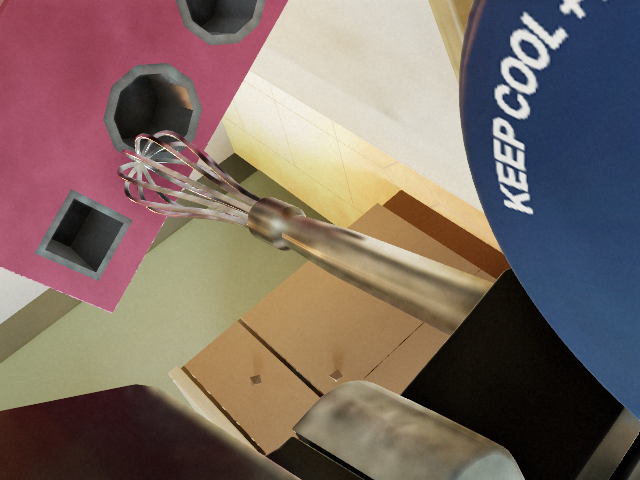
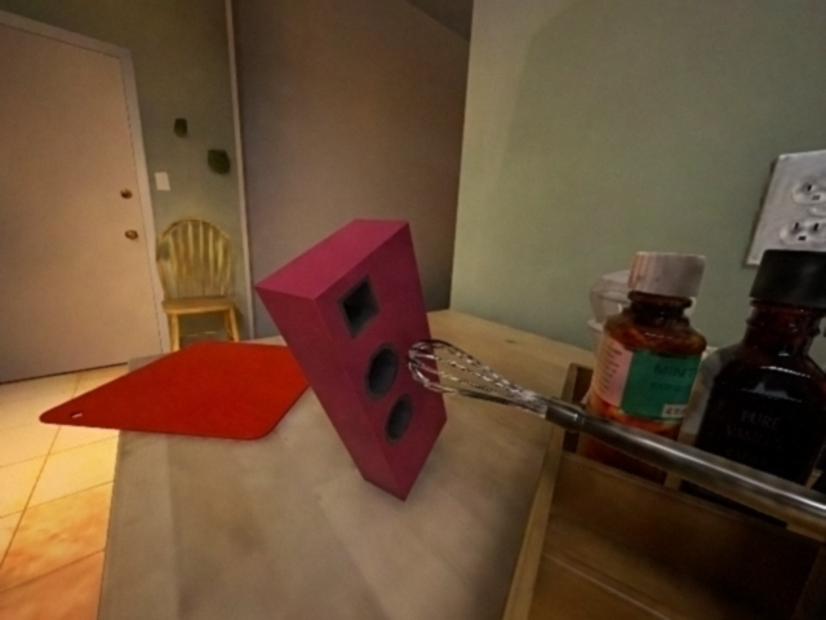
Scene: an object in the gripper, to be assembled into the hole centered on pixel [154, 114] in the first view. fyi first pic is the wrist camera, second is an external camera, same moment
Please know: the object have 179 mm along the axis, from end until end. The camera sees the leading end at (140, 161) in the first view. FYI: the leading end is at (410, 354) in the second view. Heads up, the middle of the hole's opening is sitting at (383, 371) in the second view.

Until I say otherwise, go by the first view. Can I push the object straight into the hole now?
No. Tilt the object's tail end 5° nearer to the camera, pivoting on its leading end. Shift the object 12.6 mm toward the top of the picture and 5.1 mm further from the camera. Then slide it straight in.
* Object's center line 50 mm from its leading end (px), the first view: (249, 211)
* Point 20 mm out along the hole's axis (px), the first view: (184, 123)
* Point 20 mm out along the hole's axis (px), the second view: (420, 384)
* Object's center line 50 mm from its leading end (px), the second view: (532, 401)
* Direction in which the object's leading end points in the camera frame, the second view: [-0.81, -0.24, 0.53]
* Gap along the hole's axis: 15.7 mm
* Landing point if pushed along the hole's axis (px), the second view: (379, 345)
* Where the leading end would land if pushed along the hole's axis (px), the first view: (119, 151)

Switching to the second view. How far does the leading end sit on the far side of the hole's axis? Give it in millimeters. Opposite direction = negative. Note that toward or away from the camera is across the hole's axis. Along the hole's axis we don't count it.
-8.8

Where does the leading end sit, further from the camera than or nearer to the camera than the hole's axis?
Nearer
